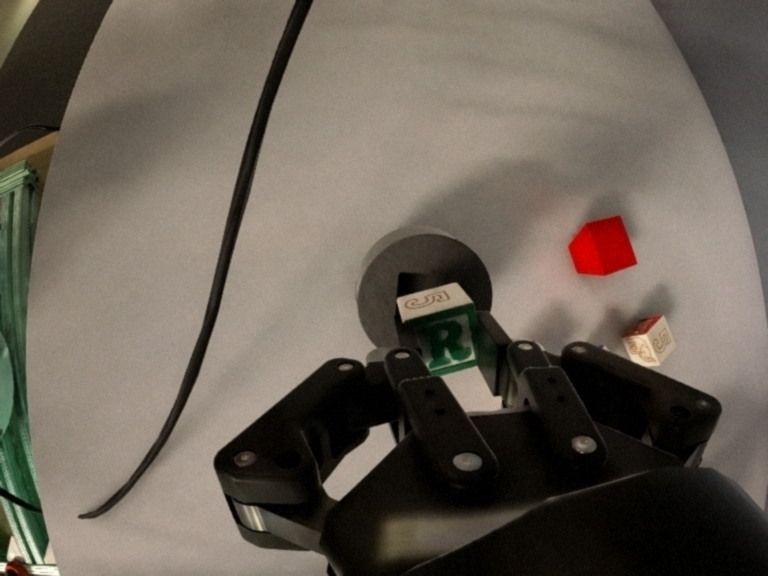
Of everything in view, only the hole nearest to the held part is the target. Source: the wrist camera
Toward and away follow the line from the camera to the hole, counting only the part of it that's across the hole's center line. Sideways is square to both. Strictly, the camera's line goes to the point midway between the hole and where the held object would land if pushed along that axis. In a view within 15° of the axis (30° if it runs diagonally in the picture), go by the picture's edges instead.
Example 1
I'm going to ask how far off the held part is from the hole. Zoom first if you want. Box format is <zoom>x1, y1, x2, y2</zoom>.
<zoom>370, 250, 490, 370</zoom>
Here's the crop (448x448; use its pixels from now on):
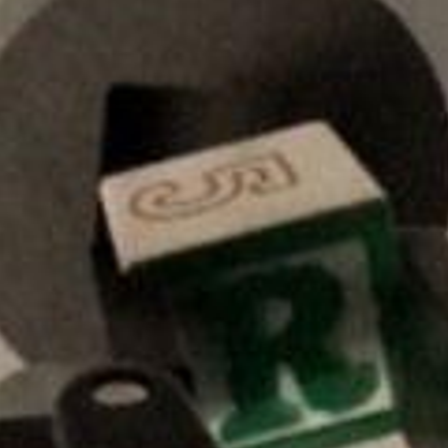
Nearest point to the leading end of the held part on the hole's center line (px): [229, 230]
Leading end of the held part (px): [236, 253]
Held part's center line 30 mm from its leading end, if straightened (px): [284, 347]

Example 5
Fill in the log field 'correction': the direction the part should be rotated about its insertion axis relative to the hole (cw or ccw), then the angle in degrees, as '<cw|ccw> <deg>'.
cw 18

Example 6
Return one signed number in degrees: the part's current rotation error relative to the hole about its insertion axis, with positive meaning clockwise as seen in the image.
-18
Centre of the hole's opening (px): [212, 198]

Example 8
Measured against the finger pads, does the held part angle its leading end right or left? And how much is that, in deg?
0°
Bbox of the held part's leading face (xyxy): [95, 117, 367, 383]

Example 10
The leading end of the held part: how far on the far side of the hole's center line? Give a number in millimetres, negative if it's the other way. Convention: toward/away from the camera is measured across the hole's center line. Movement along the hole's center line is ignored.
3.4

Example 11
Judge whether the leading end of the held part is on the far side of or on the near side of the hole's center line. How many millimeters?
Far side, 3.4 mm
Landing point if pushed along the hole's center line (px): [219, 220]

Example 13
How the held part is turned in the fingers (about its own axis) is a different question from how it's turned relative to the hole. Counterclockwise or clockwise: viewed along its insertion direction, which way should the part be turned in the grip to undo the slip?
It should be turned clockwise in the grip.
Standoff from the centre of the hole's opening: 13.3 mm
